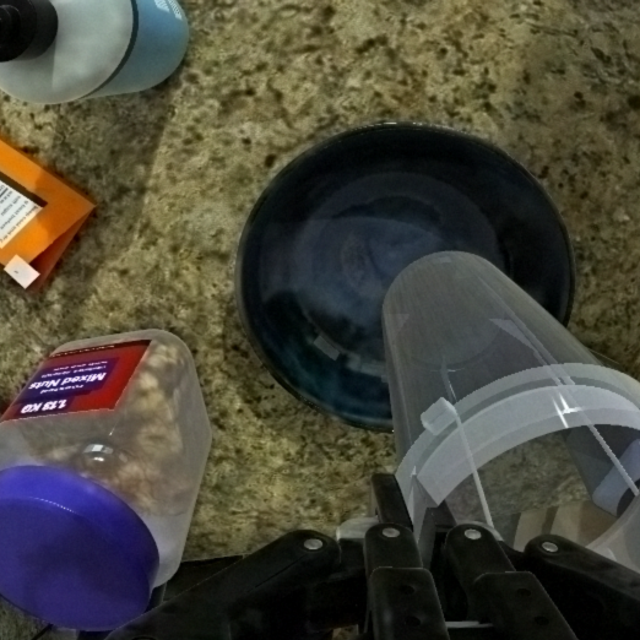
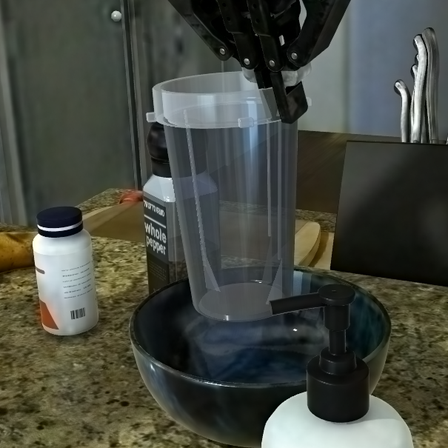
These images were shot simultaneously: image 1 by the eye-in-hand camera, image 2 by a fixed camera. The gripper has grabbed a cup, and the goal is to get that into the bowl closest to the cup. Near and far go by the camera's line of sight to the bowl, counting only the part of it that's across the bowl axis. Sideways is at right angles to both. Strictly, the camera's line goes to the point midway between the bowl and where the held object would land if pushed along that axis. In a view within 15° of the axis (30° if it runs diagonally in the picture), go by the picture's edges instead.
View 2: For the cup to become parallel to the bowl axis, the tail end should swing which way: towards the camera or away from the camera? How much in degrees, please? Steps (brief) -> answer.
If it were straight, the cup would be seen about 64° from end-on
It's seen about 67° from end-on
Its tail end leans 67 - 64 = 3° away from the camera, so its leading end points towards the camera
So: Towards, 3°
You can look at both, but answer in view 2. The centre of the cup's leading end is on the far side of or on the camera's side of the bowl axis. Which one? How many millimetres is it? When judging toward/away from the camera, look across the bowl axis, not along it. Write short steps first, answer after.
View 2: leading end at (242, 302), bowl at (257, 317)
View 1: leading end at (447, 313), bowl at (412, 295)
Let g be the gap along the axis, d the offset away from view 2's camera, and s the offset to the right in view 2
s ≈ -10.2 mm
In view 2 it looks 11.5 mm out along the axis: 0.89 g + 0.45 d = 11.5
In view 1 it looks 15.1 mm out along the axis: 0.4 g + 0.88 d + 0.24 s = 15.1
Solving: g = 3.7 mm, d = 18.3 mm
So: Far side, 18.3 mm
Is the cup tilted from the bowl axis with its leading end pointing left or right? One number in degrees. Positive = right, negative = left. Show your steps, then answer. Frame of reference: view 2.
Leading end at (242, 302)
50 mm back along its center line: (238, 236)
If it were straight, that would be at (240, 237)
The difference has a component of 1.9 px left
At about 1.41 px/mm, that's 1.9 / 1.41 = 1.3 mm
Its tail end leans asin(1.3 / 50) = 1° that way, so its leading end points right
So: 1
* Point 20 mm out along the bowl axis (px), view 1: (417, 310)
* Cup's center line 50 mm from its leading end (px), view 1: (472, 360)
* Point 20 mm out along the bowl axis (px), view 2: (256, 291)
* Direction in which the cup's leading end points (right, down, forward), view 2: [0.07, 0.96, 0.26]
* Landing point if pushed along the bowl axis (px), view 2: (243, 306)
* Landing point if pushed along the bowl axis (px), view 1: (446, 310)
